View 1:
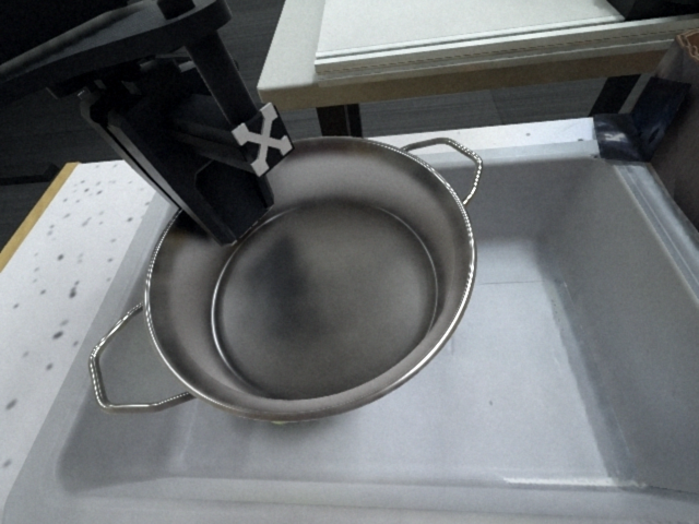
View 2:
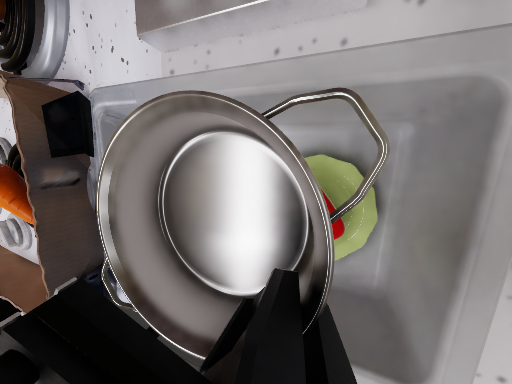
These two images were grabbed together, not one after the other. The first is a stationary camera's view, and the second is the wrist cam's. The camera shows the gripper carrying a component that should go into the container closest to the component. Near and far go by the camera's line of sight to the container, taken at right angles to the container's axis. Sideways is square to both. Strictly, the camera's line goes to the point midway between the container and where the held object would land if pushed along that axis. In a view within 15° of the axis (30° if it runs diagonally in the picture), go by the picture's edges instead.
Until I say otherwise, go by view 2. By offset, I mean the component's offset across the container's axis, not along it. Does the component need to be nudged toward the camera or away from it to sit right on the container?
Away from it
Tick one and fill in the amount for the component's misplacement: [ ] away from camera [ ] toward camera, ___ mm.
Toward camera, 23 mm
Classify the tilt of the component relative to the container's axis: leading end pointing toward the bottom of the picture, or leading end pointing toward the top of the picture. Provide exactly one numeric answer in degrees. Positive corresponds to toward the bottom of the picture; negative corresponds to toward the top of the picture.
0
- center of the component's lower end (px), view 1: x=322, y=286
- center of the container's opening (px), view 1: x=378, y=291
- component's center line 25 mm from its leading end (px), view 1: x=306, y=246
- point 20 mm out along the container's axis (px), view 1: x=375, y=267
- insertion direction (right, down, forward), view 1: [0.13, 0.55, 0.83]
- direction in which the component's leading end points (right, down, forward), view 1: [0.13, 0.54, 0.83]
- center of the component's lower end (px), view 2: x=225, y=217
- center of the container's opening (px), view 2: x=223, y=219
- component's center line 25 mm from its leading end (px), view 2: x=190, y=236
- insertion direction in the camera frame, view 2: [0.36, -0.15, 0.92]
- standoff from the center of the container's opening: 30 mm
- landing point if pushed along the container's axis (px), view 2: x=249, y=204
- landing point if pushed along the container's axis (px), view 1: x=336, y=319
